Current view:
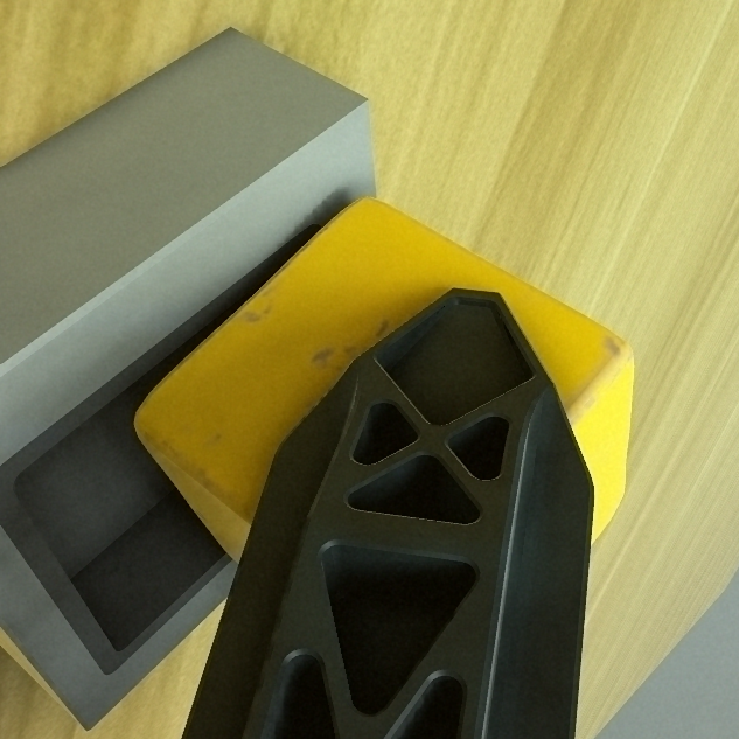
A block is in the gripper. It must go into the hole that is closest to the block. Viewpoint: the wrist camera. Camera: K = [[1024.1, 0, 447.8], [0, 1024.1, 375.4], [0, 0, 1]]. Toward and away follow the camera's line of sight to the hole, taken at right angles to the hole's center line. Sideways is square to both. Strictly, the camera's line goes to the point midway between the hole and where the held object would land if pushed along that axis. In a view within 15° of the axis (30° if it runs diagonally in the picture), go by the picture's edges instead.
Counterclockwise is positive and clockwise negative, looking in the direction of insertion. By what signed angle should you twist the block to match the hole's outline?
-9°
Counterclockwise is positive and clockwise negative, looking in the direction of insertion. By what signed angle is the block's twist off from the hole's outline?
+9°
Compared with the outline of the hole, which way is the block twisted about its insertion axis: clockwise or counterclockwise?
It's twisted counterclockwise.
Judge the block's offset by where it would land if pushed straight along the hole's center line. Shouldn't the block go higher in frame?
No
